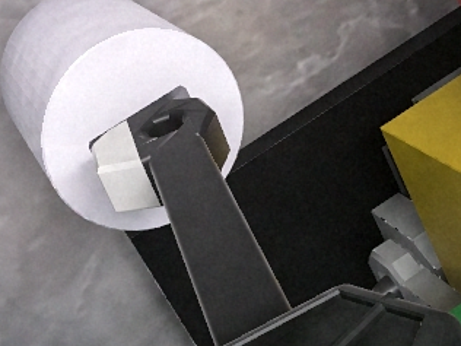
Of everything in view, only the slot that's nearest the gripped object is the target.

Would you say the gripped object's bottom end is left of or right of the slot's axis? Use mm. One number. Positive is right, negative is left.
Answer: -4.3

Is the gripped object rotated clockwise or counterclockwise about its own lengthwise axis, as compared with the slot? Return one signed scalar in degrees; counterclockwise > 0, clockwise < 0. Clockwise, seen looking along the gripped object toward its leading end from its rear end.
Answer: -5

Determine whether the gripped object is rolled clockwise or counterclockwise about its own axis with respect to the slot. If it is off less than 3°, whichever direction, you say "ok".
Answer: clockwise

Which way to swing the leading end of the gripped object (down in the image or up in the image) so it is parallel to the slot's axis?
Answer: down

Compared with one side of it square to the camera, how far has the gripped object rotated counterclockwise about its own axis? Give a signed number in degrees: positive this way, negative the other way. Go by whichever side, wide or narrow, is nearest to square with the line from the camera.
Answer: +1

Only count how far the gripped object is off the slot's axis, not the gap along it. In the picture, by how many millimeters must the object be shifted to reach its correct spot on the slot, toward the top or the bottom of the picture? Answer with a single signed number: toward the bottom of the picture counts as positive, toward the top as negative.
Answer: +6.4 mm

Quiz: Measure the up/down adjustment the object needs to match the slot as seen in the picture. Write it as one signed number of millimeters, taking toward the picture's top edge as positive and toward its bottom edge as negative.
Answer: -6.4 mm

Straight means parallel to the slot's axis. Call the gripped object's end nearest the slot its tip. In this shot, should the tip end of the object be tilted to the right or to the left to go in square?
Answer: It should be tilted to the left.

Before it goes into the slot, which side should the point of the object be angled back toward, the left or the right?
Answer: It should be angled back toward the left.
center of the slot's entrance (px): [146, 133]
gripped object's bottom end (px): [153, 131]
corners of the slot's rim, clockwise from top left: [86, 143], [183, 83], [204, 124], [109, 183]
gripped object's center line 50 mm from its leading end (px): [214, 278]
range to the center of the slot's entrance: 18.9 cm
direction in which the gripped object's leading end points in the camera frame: [-0.10, -0.41, 0.91]
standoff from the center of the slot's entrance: 16.8 mm
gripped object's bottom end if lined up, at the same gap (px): [174, 161]
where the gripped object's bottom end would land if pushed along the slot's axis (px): [127, 105]
